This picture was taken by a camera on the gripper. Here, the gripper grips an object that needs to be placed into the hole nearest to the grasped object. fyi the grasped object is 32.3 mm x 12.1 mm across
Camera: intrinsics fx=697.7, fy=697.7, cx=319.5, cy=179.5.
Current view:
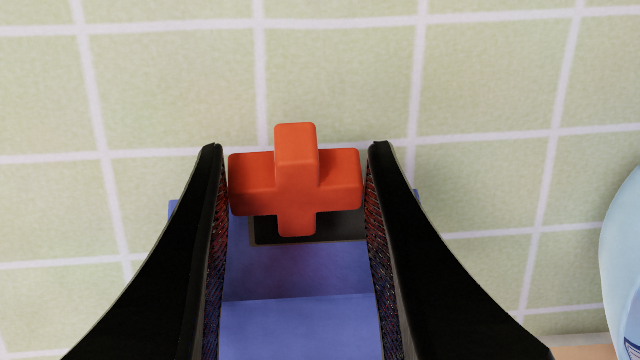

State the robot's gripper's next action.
Swing the object's tail end 8 degrees further from the camera, pivoting on its leading end. Shift the object 5.5 mm to the right. Then push it straight in.
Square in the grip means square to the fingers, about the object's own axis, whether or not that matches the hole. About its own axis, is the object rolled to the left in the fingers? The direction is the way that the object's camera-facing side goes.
no
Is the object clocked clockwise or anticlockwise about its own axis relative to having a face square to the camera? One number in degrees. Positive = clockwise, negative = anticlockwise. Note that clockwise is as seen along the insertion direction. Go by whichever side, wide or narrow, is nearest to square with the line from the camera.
-3
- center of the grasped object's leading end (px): (295, 218)
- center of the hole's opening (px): (316, 222)
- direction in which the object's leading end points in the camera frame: [-0.03, 0.57, 0.82]
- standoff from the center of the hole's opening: 1.4 mm
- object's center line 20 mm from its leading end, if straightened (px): (298, 165)
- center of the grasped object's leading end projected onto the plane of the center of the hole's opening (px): (295, 221)
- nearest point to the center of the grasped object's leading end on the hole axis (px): (316, 219)
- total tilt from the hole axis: 8 degrees
